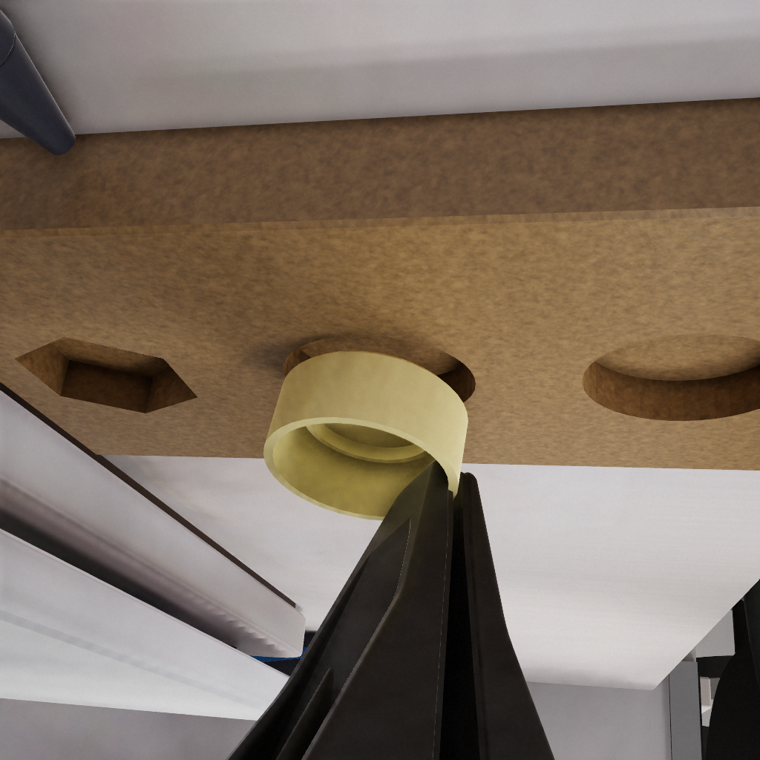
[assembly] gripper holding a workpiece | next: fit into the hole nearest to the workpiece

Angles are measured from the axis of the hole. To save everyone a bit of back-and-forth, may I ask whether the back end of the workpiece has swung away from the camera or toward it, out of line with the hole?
Toward
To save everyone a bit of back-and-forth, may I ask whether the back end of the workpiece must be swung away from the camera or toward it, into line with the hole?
Away
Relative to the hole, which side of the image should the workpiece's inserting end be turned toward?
Left
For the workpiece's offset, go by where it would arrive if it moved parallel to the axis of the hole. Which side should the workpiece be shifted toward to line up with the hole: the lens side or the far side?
the far side
